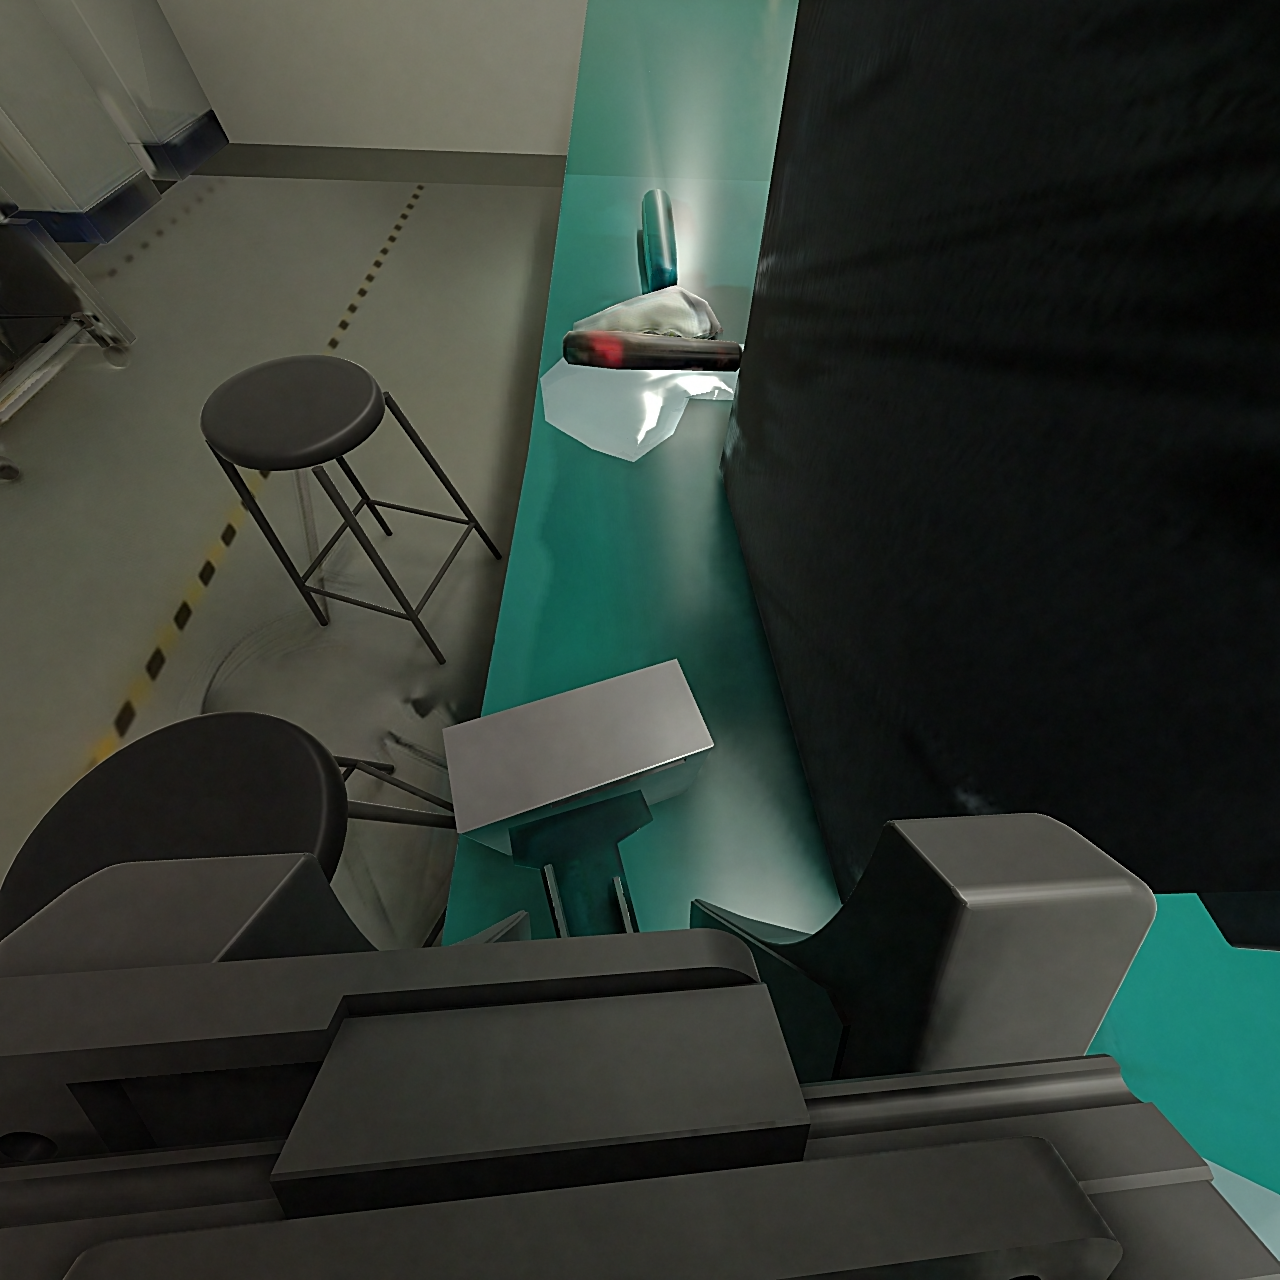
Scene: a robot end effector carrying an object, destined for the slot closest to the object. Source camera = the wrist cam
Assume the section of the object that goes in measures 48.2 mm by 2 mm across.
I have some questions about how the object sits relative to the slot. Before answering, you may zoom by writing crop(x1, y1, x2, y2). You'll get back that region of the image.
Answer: crop(340, 620, 720, 1000)
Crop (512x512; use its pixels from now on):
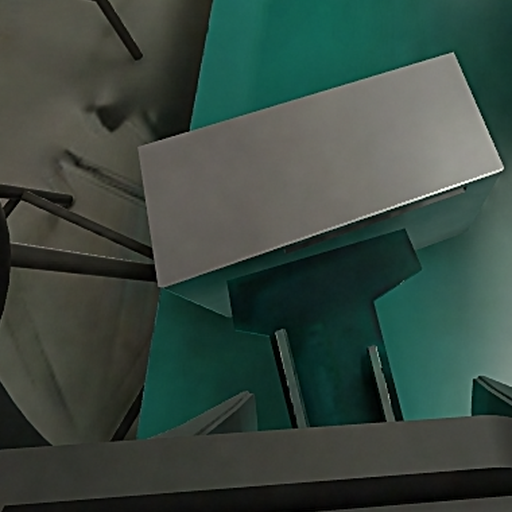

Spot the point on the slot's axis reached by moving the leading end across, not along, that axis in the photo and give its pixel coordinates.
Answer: [381, 231]

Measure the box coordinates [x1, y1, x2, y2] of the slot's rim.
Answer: [283, 186, 467, 253]

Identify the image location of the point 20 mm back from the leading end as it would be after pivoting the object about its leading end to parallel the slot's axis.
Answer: [339, 332]

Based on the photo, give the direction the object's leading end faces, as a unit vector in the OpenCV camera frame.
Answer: [-0.32, -0.79, 0.52]

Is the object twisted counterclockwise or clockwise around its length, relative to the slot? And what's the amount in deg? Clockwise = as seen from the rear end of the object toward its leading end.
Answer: Clockwise, 3°

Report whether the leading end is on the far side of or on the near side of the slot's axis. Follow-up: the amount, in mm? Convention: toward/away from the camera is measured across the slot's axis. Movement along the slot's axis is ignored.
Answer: Near side, 3 mm

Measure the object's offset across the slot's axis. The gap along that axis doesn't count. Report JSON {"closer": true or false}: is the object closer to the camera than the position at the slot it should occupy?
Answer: {"closer": true}

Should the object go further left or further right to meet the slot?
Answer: right

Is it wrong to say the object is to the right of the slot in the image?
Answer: Yes

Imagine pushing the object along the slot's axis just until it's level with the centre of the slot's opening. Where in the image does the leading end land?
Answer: [314, 239]

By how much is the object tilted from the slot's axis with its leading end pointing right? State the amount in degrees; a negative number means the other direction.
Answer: 0

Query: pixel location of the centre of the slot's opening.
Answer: [377, 219]

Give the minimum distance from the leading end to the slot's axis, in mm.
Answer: 18 mm
